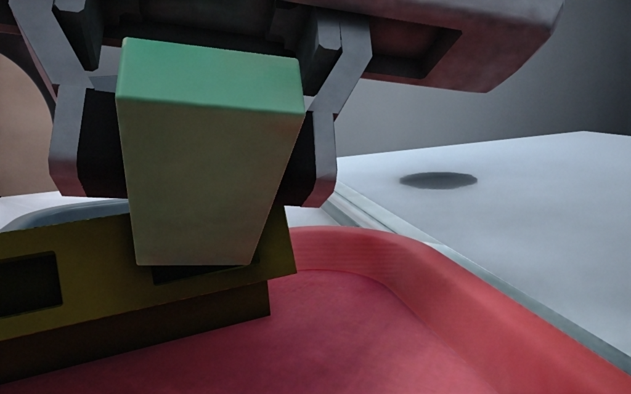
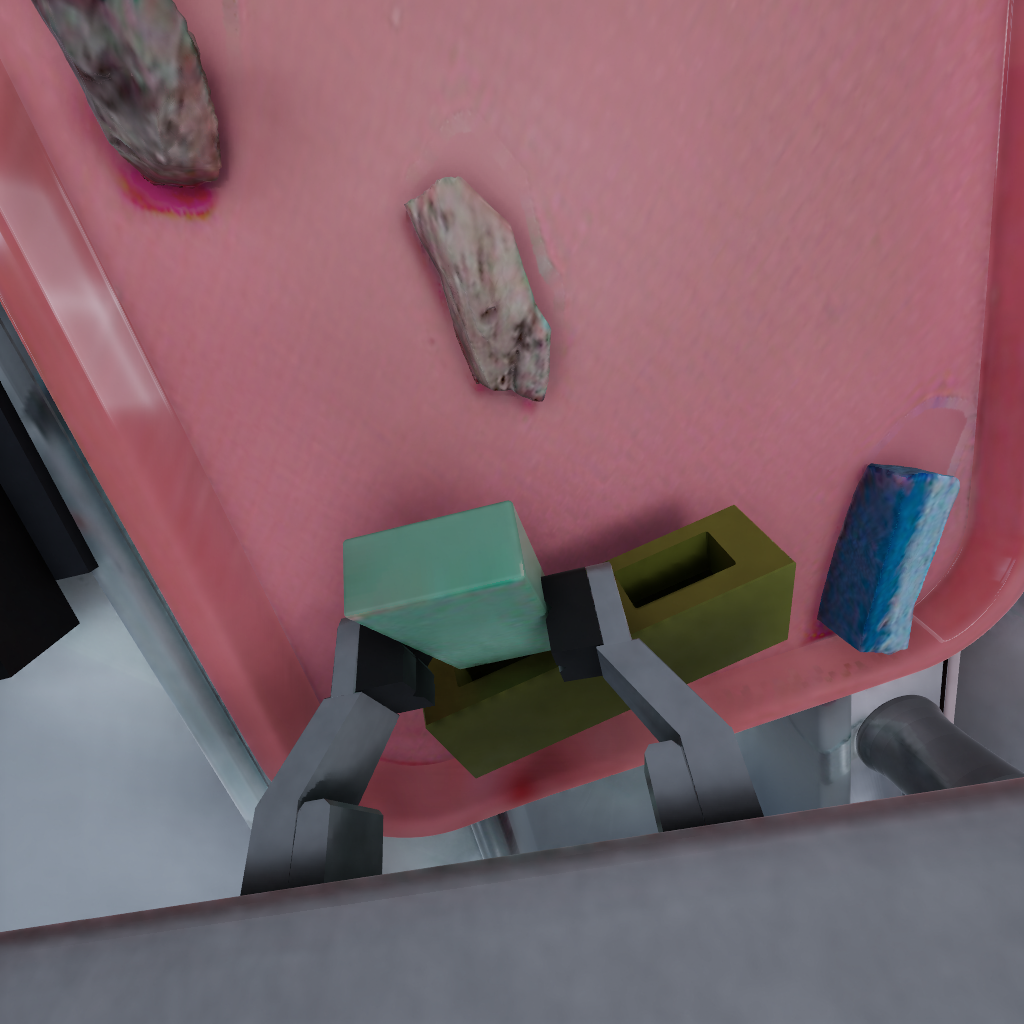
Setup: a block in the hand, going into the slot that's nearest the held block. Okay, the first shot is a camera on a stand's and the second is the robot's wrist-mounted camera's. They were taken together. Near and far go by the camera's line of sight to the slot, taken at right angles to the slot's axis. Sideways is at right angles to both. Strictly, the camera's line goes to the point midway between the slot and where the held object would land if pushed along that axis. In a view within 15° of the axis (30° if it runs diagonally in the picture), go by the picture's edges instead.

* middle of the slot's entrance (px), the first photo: (205, 249)
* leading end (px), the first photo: (195, 243)
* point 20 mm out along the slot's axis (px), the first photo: (215, 246)
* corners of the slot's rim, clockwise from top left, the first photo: (145, 234), (251, 215), (260, 263), (154, 286)
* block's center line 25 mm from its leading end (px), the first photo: (201, 195)
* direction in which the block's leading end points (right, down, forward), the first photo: [-0.26, 0.51, 0.82]
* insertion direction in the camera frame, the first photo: [-0.35, 0.15, 0.93]
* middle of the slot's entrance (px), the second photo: (502, 643)
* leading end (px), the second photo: (507, 633)
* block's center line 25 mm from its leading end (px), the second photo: (485, 612)
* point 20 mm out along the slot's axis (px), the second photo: (477, 601)
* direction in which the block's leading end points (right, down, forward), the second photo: [0.19, 0.41, 0.89]
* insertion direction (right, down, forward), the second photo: [0.30, 0.70, 0.65]
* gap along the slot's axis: 6 mm
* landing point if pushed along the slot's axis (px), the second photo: (514, 645)
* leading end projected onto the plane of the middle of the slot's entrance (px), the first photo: (193, 244)
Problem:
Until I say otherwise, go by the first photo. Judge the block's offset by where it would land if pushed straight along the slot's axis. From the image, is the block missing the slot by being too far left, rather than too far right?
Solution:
Yes
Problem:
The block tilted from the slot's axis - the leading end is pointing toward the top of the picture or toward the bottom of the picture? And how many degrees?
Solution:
22° down
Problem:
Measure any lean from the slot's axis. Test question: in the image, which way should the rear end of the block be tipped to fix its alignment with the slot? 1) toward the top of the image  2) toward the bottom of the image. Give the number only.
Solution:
2
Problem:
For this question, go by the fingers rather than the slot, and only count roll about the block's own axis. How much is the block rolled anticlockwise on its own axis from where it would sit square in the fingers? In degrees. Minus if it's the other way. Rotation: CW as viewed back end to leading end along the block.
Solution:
+1
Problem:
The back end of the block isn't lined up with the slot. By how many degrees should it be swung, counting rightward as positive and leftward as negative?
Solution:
+4°
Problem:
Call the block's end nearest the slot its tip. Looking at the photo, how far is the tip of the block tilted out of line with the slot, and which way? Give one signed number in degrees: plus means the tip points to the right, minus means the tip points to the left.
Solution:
4°
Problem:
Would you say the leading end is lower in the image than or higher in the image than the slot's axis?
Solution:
higher
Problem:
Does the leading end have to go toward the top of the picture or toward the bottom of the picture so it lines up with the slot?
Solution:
down
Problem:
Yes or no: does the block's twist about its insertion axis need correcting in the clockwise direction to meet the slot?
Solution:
No
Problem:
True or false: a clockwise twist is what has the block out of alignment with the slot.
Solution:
True
